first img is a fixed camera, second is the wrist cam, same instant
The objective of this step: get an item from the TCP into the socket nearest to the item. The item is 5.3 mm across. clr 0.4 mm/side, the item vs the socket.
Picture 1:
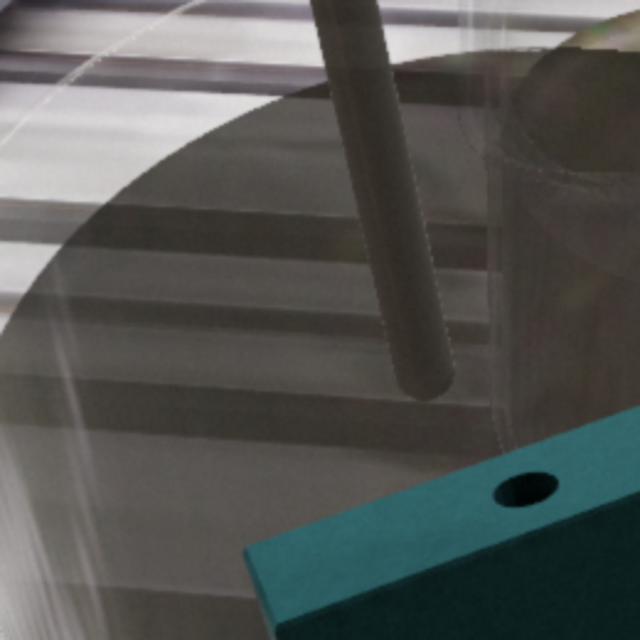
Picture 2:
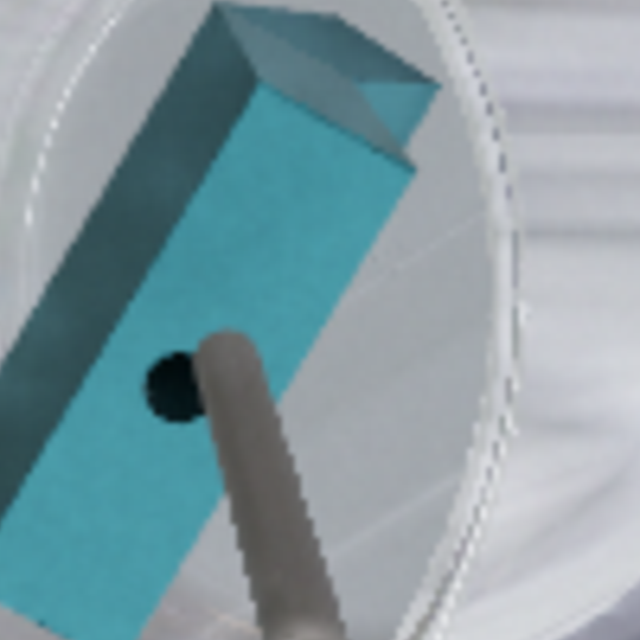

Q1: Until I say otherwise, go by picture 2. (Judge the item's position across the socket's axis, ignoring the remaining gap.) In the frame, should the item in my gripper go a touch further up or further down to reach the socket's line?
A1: down
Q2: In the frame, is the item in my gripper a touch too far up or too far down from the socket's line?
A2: up
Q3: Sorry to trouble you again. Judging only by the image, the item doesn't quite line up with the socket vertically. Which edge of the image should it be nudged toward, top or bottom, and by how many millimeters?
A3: Bottom, 6 mm
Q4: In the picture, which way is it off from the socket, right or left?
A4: right
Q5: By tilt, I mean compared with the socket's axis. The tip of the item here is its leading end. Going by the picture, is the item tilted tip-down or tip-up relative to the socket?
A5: tip-up
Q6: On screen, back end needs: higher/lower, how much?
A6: Higher, 3°
